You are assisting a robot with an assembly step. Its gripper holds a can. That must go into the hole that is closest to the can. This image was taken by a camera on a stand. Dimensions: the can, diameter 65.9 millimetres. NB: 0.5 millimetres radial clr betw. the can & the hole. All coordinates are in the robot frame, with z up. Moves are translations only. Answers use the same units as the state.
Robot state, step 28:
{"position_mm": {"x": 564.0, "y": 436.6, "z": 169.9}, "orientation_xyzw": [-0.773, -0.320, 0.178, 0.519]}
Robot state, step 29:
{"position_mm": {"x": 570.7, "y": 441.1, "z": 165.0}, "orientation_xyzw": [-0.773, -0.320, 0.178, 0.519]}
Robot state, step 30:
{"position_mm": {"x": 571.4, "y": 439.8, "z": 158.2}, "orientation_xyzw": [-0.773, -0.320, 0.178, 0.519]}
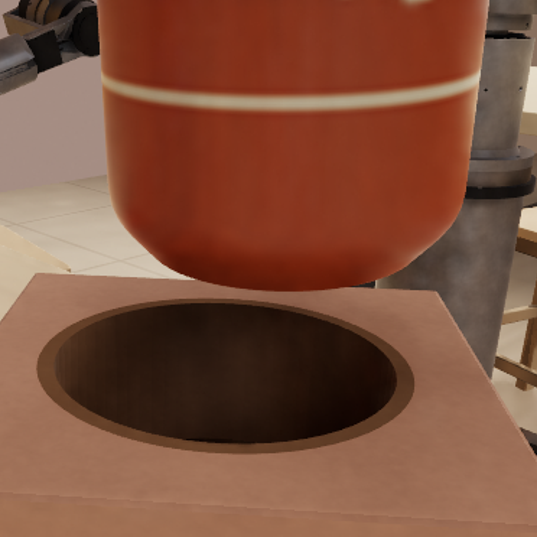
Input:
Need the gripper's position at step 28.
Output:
{"x": 564.0, "y": 436.6, "z": 169.9}
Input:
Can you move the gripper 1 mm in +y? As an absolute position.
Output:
{"x": 571.4, "y": 440.8, "z": 158.2}
